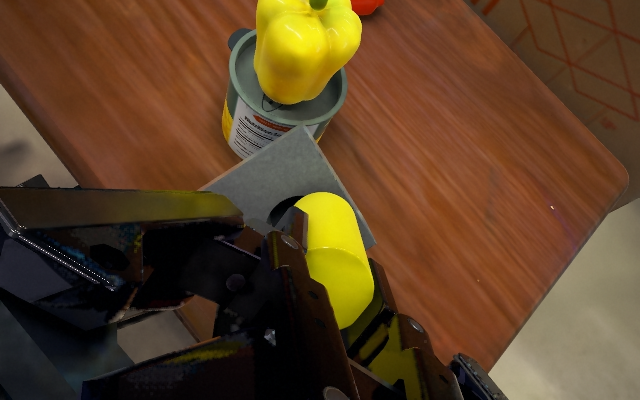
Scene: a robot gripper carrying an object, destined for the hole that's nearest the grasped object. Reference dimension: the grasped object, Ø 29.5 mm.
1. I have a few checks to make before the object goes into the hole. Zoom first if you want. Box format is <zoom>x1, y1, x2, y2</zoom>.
<zoom>240, 170, 420, 350</zoom>
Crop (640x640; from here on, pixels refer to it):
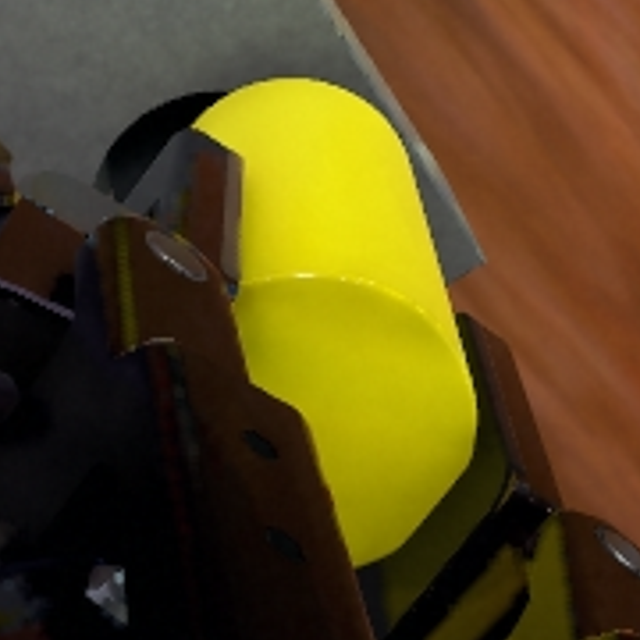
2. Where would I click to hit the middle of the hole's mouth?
(219, 217)
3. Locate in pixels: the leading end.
(290, 194)
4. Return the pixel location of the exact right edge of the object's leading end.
(413, 189)
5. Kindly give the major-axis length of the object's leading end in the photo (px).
245 px
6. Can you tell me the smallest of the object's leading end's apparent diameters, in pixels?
227 px
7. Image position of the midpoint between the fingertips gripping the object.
(288, 312)
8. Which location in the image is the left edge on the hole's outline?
(89, 223)
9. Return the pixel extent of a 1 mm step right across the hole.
8.2
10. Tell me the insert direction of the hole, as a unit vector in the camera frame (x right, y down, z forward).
[-0.03, -0.21, 0.98]
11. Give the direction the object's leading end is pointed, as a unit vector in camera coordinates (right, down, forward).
[-0.02, -0.30, 0.95]
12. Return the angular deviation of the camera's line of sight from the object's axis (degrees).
20.5°
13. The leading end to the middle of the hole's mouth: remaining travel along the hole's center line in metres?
0.003 m
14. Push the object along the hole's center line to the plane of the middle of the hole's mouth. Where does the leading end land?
(289, 188)
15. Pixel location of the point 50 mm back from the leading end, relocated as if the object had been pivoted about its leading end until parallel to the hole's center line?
(308, 342)
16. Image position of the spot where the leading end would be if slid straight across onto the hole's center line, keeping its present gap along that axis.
(219, 224)
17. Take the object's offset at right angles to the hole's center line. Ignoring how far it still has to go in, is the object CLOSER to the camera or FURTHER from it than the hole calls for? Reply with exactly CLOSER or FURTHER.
CLOSER
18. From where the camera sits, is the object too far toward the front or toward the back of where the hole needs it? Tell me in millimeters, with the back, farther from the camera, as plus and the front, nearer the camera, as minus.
-3 mm
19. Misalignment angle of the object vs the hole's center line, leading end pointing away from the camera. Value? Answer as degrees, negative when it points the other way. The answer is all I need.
-5.0
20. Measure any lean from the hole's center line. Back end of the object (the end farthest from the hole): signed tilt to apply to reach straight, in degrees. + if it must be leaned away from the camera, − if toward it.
-5.0°
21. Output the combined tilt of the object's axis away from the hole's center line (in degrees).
5.0°
